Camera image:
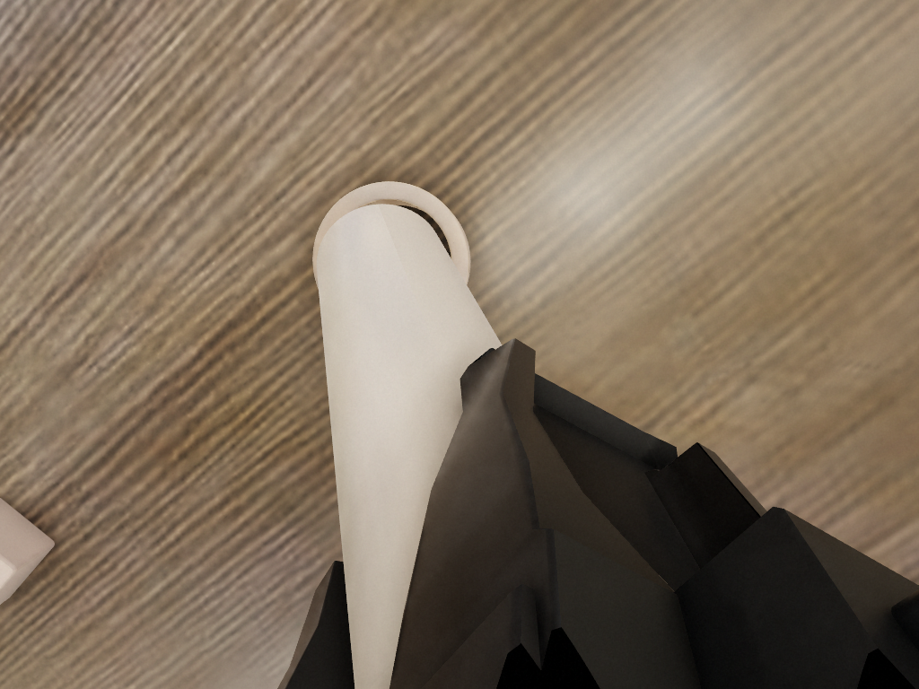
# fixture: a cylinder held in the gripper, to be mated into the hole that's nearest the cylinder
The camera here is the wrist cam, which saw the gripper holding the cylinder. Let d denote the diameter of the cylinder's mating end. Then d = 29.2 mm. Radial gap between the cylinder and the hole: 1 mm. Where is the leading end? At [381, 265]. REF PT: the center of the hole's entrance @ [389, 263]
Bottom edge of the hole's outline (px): [391, 325]
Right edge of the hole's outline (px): [451, 263]
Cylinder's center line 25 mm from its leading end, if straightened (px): [354, 268]

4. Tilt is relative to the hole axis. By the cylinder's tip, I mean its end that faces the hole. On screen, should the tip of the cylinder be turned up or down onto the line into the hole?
down

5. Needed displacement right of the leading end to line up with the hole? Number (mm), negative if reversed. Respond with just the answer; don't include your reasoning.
-0.5

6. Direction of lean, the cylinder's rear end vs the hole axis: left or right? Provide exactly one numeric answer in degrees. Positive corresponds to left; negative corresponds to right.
-17.8

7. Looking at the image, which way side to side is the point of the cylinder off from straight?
Left
